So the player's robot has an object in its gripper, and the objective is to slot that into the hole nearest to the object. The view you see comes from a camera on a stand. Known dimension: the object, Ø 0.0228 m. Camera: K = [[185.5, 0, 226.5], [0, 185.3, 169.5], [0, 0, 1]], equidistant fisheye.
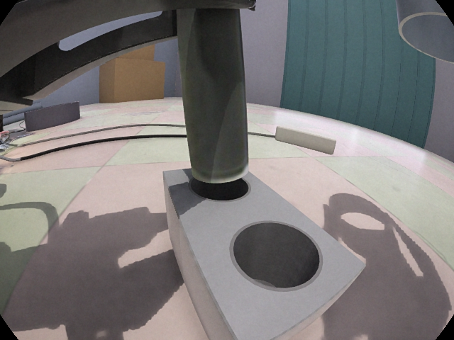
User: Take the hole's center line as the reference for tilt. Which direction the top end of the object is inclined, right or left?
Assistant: It is inclined to the left.
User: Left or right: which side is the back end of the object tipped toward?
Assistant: Left
